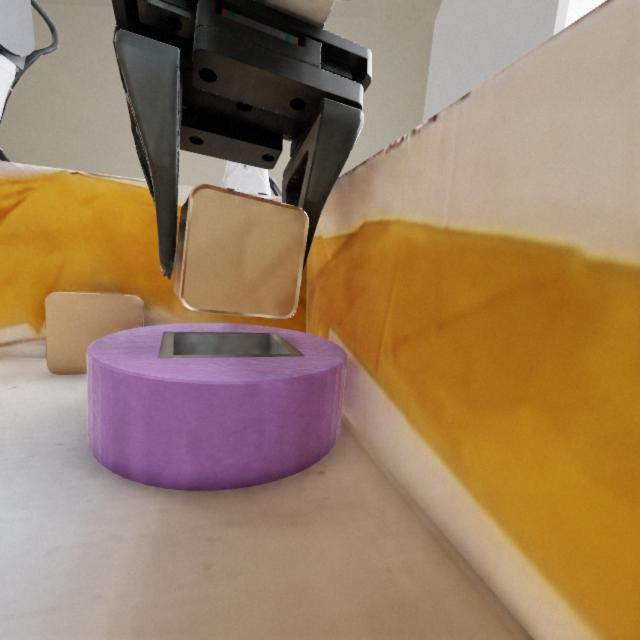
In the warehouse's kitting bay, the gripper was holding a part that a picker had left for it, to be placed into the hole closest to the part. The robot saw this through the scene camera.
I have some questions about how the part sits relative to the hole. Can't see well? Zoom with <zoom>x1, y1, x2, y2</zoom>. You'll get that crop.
<zoom>60, 110, 350, 400</zoom>
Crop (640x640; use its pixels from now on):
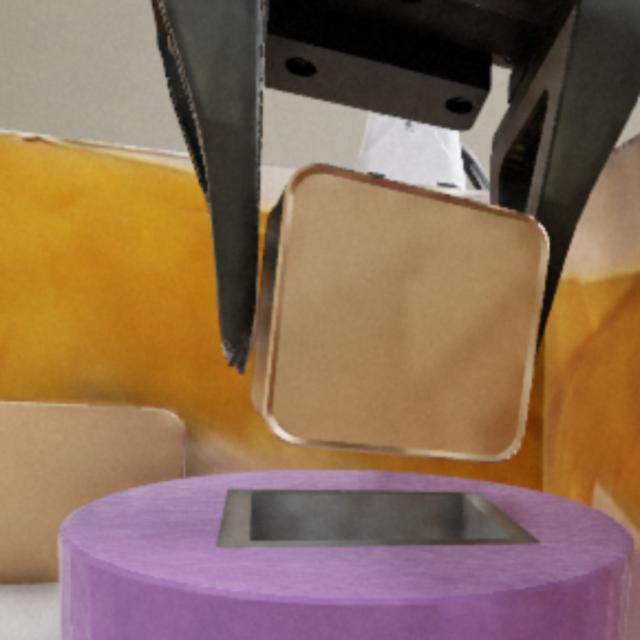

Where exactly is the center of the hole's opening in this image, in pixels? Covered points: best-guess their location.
(374, 514)

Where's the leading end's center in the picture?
(377, 443)

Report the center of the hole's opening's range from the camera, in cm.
16.2 cm

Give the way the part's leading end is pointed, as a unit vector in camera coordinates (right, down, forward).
[-0.14, 0.98, 0.11]

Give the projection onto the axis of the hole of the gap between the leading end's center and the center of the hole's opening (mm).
15.3

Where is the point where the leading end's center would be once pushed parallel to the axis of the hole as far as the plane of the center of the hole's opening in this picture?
(374, 518)

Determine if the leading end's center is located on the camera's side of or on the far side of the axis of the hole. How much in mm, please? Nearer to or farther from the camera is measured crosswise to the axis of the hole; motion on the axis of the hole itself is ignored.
4.0 mm to the camera's side

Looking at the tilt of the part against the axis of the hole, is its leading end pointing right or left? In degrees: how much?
3.6 deg left

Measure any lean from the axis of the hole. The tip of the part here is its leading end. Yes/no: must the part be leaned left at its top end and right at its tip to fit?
yes

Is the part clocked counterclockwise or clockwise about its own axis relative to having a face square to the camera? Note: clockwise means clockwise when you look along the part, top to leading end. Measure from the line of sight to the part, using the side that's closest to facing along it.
Counterclockwise

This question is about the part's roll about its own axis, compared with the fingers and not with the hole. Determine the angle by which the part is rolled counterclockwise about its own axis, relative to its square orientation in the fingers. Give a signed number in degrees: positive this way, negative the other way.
4.5

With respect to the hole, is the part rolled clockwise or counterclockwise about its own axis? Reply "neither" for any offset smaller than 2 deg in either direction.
Counterclockwise

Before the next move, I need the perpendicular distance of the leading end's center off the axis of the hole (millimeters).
4.0
